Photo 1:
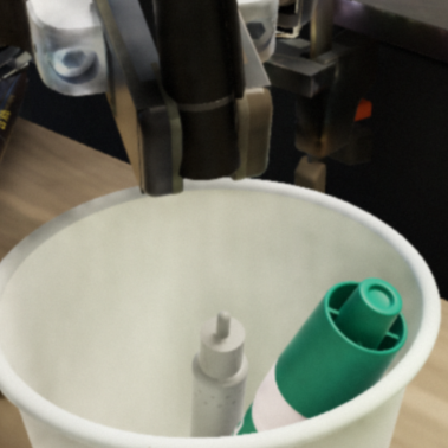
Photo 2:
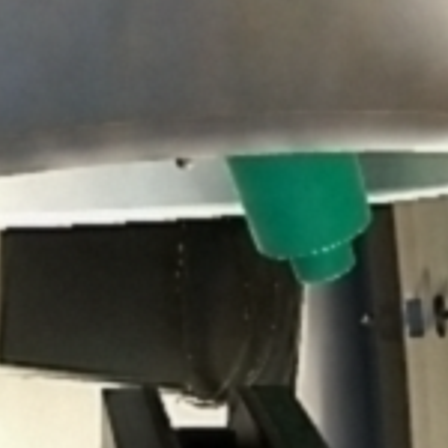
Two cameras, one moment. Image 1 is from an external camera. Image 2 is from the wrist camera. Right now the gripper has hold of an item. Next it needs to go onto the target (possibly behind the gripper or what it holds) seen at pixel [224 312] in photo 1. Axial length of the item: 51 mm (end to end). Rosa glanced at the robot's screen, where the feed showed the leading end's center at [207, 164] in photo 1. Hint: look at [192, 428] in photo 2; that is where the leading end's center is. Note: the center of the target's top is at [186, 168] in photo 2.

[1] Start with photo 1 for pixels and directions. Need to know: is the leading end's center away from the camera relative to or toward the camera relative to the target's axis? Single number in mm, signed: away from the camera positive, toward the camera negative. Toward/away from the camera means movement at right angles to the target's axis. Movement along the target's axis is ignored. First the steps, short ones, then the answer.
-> Photo 1: leading end at [207, 164], target at [224, 312]
Photo 2: leading end at [192, 428], target at [186, 168]
Let g be the gap along the axis, d the offset away from photo 1's camera, and s the offset to the right in photo 1
s ≈ -2.6 mm
In photo 1 it looks 26.4 mm out along the axis: 0.8 g + 0.6 d = 26.4
In photo 2 it looks 32.2 mm out along the axis: 1.0 g - 0.08 d + 0.04 s = 32.2
Solving: g = 32.4 mm, d = 0.8 mm
=> 0.8
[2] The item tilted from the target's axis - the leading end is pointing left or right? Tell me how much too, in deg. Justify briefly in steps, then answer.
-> Leading end at [207, 164]
20 mm back along its center line: [195, 58]
If it were straight, that would be at [204, 59]
The difference has a component of 9.5 px left
At about 6.01 px/mm, that's 9.5 / 6.01 = 1.6 mm
Its tail end leans asin(1.6 / 20) = 5° that way, so its leading end points right
=> Right, 5°
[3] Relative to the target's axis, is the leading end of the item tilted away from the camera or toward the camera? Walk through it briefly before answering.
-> If it were straight, the item would be seen about 61° from end-on
It's seen about 63° from end-on
Its tail end leans 63 - 61 = 2° away from the camera, so its leading end points toward the camera
=> Toward
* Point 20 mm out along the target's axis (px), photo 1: [222, 225]
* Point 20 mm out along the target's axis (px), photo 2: [200, 327]
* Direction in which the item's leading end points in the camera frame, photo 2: [-0.02, -1.00, 0.04]
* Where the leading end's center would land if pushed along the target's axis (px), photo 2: [170, 168]
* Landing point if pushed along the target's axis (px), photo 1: [210, 310]
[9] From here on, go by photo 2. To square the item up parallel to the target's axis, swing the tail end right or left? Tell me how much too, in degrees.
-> Right, 3°
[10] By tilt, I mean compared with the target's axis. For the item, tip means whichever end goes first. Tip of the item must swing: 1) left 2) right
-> 1
